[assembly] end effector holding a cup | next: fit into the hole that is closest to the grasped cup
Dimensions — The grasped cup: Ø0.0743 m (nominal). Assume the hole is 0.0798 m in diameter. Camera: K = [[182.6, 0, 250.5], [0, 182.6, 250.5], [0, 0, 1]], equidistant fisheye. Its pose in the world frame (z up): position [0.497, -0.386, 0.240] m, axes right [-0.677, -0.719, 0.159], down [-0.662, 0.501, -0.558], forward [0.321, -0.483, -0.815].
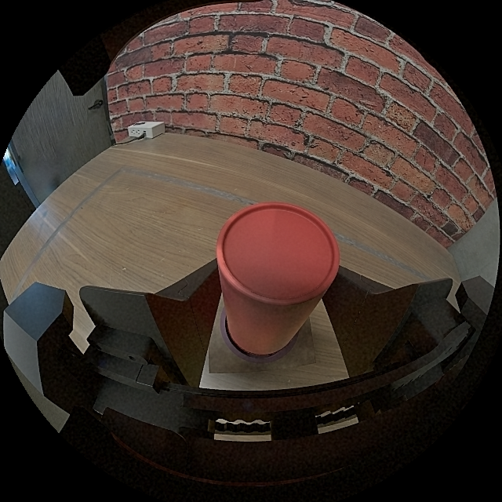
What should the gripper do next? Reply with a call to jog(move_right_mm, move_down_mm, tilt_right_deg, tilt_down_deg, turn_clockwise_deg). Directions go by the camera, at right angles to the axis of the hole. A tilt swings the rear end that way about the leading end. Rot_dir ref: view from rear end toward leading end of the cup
jog(0.7, 0.6, 9, 0, 0)
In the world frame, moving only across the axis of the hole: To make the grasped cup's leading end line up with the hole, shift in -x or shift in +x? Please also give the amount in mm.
-x, 0.9 mm
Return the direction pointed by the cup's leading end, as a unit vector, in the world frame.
[-0.12, -0.11, -0.99]
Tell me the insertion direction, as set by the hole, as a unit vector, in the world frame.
[0.00, 0.00, -1.00]
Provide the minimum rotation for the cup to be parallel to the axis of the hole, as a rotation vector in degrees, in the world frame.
[7, -7, 0]
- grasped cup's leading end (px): [262, 321]
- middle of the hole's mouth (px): [261, 323]
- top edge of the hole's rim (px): [260, 290]
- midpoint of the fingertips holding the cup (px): [267, 266]
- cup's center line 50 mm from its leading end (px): [265, 307]
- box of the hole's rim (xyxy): [225, 290, 295, 358]
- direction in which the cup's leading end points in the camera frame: [0.00, 0.57, 0.82]
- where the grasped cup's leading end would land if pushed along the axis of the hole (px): [260, 322]
